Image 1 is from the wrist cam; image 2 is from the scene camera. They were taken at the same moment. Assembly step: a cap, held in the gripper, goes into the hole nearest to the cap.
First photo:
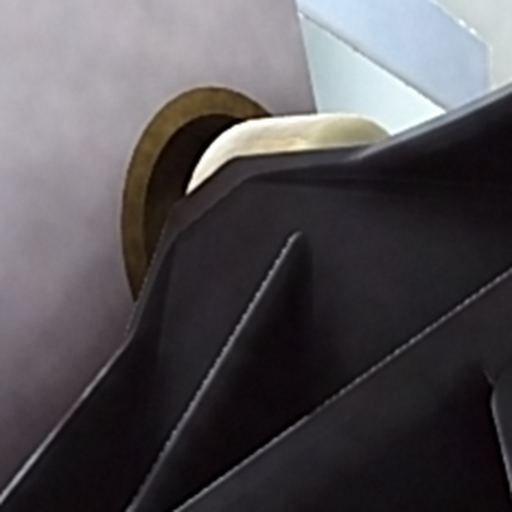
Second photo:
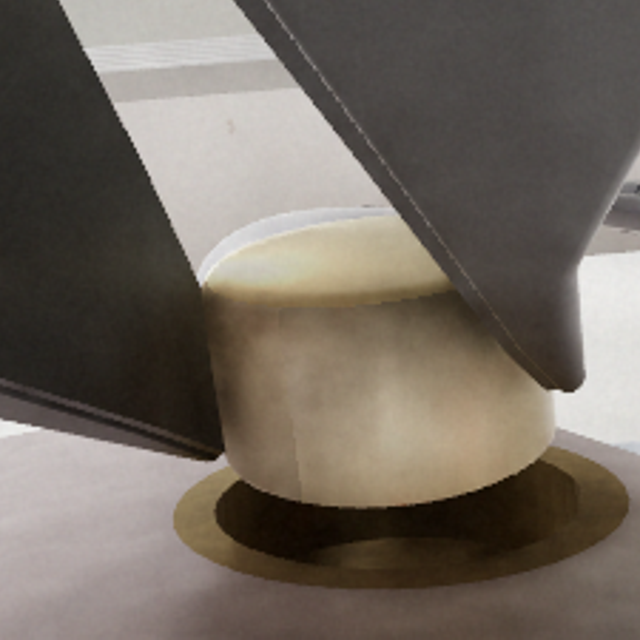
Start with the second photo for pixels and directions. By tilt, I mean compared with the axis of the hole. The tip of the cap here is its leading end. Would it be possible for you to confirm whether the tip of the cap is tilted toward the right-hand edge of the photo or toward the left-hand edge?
It is tilted toward the right-hand edge.

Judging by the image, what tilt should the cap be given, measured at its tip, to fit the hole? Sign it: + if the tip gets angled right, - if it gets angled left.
-2°

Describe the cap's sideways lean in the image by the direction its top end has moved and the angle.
Left, 2°

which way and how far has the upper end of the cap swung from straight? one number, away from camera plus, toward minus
-7°

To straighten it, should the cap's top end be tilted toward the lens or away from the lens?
Away from the lens, 7 degrees.

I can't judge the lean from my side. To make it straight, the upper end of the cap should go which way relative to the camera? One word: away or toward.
away
